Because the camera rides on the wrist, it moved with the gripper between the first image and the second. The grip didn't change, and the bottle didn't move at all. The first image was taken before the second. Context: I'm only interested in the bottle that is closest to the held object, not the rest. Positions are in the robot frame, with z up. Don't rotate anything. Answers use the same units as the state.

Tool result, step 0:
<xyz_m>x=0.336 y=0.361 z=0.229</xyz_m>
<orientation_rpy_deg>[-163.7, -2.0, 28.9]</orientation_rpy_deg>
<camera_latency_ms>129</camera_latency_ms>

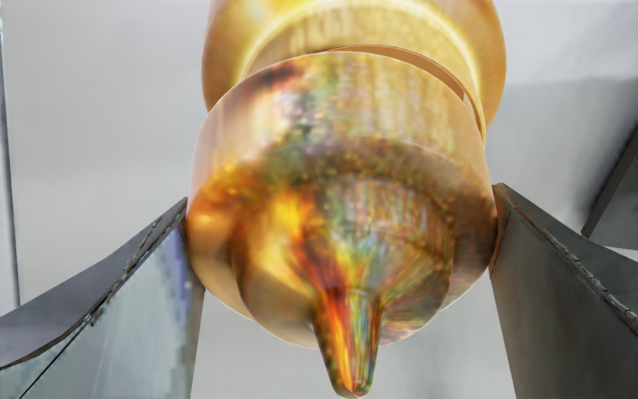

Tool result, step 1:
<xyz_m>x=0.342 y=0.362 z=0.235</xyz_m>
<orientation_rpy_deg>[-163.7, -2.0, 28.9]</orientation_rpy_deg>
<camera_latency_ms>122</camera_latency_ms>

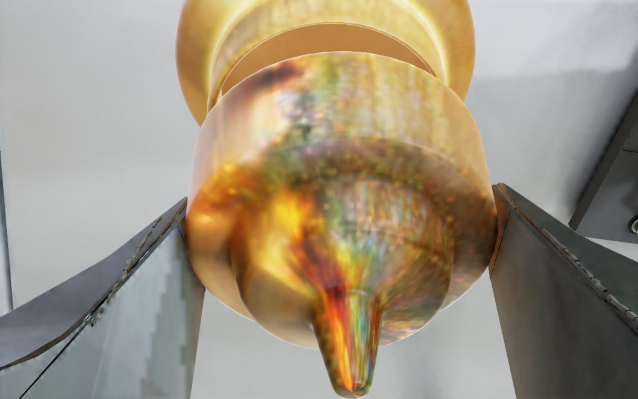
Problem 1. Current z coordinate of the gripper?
0.235
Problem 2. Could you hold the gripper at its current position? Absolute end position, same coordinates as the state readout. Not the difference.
x=0.342 y=0.362 z=0.235
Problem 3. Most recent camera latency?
122 ms
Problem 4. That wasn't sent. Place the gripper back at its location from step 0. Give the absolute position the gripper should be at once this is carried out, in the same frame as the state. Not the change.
x=0.336 y=0.361 z=0.229
